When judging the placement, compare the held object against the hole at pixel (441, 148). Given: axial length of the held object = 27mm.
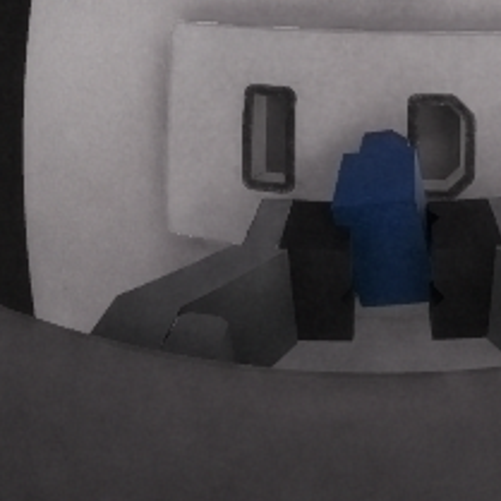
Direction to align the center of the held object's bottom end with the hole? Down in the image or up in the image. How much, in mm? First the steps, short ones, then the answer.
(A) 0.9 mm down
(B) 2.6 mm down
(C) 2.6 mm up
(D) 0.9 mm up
Leading end at [393, 169], hole at [441, 148]
Gap along the axis ≈ 11.0 mm
Pushed straight in, it lands at [396, 160]
Its miss has a component of 11.9 px down in the image
Scale that way ≈ 4.55 px/mm
Offset = 11.9 / 4.55 = 2.6 mm
Final answer: C

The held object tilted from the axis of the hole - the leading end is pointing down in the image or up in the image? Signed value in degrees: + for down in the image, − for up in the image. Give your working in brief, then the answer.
Leading end at [393, 169]
20 mm back along its center line: [386, 231]
If it were straight, that would be at [387, 192]
The difference has a component of 40.9 px down in the image
At about 5.87 px/mm, that's 40.9 / 5.87 = 7.0 mm
Its tail end leans asin(7.0 / 20) = 20° that way, so its leading end points up in the image
Final answer: -20
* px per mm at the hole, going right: 4.8
